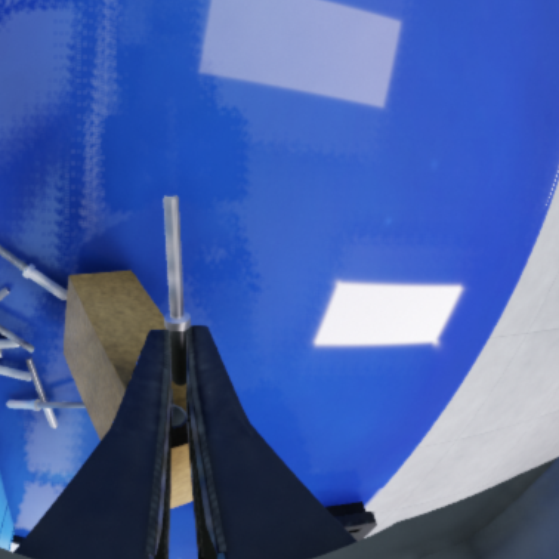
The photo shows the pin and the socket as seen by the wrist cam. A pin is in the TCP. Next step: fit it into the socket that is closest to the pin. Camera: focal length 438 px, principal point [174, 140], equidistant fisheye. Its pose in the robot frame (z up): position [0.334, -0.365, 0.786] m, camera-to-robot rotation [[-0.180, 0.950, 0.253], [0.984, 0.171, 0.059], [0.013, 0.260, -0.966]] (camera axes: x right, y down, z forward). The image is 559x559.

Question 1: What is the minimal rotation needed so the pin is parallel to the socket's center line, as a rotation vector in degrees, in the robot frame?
[0, 8, -13]
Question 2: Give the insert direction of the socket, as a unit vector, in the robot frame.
[1.00, 0.00, 0.00]
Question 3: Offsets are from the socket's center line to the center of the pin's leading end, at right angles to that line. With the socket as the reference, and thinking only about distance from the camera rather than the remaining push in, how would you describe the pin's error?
Further from the camera than the target
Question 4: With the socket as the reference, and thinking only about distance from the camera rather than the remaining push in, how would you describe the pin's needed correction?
Closer to the camera
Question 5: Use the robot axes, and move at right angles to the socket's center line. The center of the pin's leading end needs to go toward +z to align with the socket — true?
Yes
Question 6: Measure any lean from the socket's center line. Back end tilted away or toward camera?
away
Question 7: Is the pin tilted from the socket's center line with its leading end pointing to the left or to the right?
Right
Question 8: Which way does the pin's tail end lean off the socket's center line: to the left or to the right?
Left
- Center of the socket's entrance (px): [171, 415]
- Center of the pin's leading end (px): [180, 382]
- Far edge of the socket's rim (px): [174, 406]
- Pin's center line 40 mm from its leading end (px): [172, 232]
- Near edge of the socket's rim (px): [168, 425]
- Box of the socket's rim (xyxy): [157, 405, 184, 426]
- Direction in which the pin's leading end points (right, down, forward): [0.05, 0.99, 0.12]
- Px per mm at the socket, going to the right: 4.0
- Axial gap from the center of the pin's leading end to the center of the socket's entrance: 10 mm
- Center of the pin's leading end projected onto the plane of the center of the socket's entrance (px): [173, 407]
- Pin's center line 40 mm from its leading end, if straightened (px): [218, 245]
